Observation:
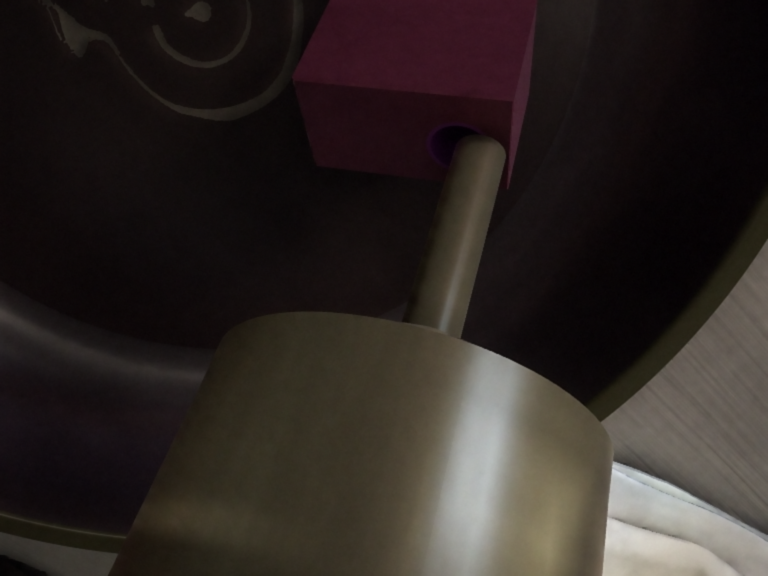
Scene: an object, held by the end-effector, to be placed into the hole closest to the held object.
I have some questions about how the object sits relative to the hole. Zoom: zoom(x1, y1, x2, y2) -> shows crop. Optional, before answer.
zoom(310, 60, 560, 310)
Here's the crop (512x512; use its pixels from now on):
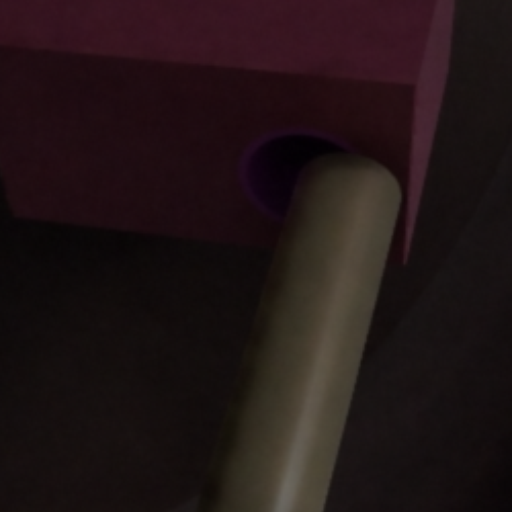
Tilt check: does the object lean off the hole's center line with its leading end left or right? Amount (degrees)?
1 degree right
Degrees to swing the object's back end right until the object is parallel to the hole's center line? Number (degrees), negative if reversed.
+1
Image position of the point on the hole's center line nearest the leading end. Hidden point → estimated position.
(306, 183)
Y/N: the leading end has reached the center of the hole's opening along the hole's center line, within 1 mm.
Yes
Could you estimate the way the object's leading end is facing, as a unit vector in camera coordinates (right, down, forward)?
[0.27, -0.82, 0.50]
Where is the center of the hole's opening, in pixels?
(306, 181)
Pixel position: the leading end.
(348, 191)
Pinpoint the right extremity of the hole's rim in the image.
(366, 196)
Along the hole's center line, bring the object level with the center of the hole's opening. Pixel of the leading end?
(349, 189)
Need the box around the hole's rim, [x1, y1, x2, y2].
[246, 134, 368, 224]
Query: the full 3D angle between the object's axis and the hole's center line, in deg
1
